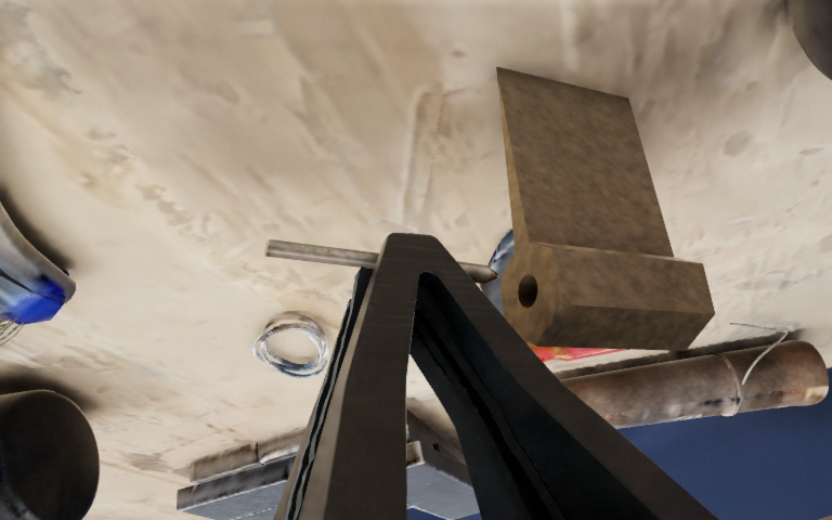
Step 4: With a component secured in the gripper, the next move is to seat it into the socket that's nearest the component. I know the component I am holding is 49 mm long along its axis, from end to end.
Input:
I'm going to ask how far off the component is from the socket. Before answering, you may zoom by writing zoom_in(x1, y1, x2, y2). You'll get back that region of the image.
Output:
zoom_in(450, 200, 580, 330)
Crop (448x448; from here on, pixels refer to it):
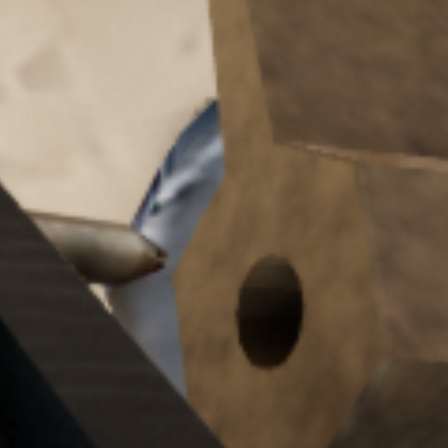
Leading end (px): x=162, y=260
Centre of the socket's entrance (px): x=269, y=312
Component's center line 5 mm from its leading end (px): x=92, y=251
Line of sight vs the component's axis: 59°
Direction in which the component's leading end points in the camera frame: [0.91, 0.12, 0.40]
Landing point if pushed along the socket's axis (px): x=287, y=270
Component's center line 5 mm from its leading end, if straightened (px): x=91, y=254
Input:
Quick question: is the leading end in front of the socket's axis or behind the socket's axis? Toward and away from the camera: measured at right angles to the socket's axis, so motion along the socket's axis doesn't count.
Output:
In front
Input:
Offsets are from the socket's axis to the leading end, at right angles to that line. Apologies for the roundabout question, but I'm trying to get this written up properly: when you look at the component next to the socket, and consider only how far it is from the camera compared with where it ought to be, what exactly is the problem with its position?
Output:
It's too close to the camera
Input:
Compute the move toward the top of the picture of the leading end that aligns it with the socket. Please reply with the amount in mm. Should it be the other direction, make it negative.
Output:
-2.8
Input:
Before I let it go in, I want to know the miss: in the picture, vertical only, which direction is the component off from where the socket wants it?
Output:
Up
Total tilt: 2°
